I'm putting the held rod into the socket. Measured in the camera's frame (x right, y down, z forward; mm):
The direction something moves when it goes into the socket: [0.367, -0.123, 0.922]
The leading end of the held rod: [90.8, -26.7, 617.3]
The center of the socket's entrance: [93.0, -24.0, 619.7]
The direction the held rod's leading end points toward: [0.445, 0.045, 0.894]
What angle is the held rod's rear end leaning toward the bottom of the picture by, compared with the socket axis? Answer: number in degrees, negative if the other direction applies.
-9

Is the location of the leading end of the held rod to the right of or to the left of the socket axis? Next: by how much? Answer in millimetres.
left, 1.3 mm

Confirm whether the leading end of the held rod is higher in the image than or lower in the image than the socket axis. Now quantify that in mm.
higher, 3.1 mm

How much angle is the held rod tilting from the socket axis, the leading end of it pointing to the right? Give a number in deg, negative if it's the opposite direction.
5
